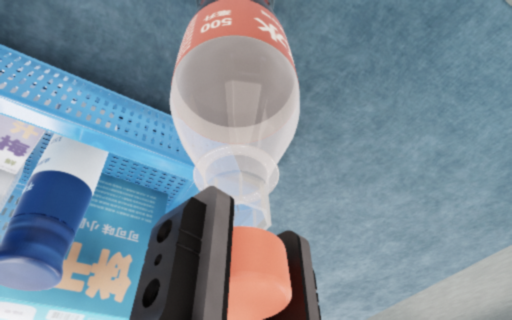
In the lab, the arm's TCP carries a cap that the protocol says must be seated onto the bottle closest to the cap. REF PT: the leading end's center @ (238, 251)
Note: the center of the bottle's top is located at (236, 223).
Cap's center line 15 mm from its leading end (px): (240, 298)
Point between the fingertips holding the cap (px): (242, 241)
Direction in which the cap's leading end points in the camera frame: [-0.07, -0.69, 0.72]
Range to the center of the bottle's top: 12.0 cm
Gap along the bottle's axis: 12 mm
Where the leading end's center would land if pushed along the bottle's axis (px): (238, 220)
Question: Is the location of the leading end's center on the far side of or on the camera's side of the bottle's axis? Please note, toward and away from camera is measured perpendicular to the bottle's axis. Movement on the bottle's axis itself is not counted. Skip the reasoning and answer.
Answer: Camera's side
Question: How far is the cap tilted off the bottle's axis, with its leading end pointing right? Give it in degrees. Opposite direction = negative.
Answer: -1
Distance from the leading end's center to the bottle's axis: 2 mm
